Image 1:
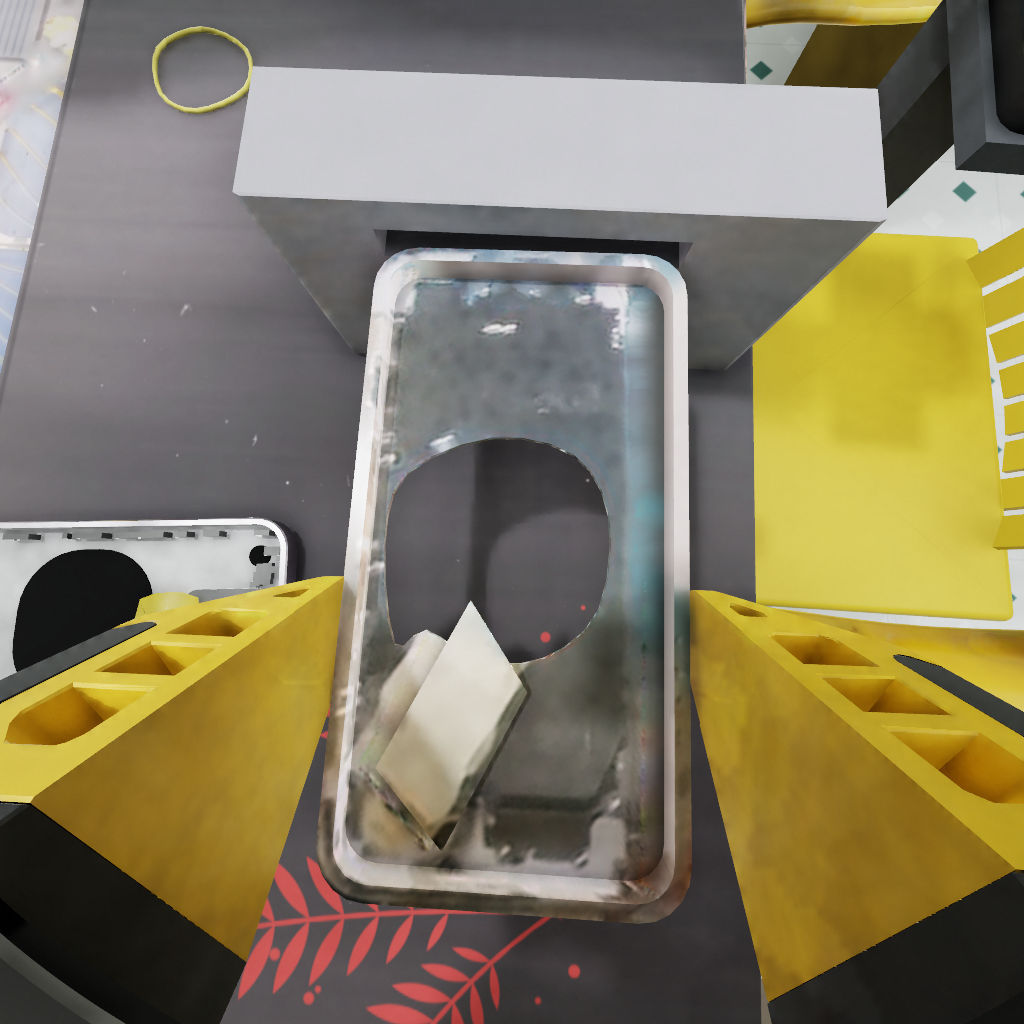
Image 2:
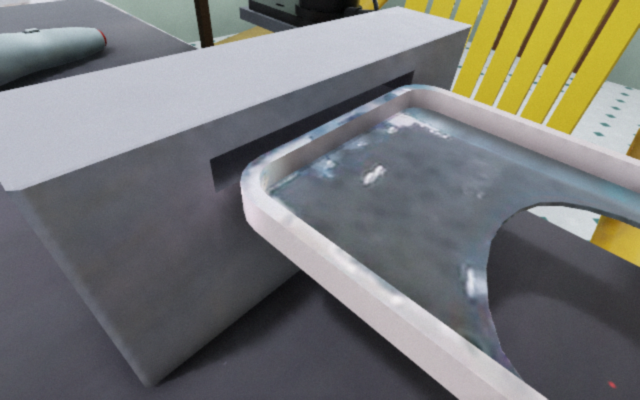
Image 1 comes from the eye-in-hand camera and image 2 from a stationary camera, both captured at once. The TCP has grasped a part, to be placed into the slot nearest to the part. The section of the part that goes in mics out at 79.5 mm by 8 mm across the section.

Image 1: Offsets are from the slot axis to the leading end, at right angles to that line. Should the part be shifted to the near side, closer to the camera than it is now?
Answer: Yes
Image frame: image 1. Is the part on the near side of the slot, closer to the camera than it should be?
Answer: No
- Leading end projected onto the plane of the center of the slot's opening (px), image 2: [335, 126]
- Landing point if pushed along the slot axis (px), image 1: [530, 256]
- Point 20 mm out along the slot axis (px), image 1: [527, 320]
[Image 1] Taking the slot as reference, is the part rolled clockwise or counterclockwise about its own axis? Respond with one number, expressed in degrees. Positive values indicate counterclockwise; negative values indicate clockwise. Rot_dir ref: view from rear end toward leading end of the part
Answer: 0.7
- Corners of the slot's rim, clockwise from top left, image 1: [373, 229], [693, 242], [679, 268], [384, 255]
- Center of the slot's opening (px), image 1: [531, 249]
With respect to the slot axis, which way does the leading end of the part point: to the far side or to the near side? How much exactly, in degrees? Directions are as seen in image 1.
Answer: 0.0°
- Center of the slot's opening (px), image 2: [336, 118]
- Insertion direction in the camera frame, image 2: [-0.73, -0.49, 0.48]
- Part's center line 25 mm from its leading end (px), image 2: [416, 167]
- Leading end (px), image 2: [339, 128]
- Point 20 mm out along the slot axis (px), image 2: [396, 147]
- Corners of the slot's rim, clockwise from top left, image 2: [209, 159], [414, 70], [408, 94], [215, 193]
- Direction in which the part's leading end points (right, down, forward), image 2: [-0.73, -0.49, 0.48]
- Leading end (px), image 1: [530, 262]
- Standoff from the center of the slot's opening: 1.7 mm
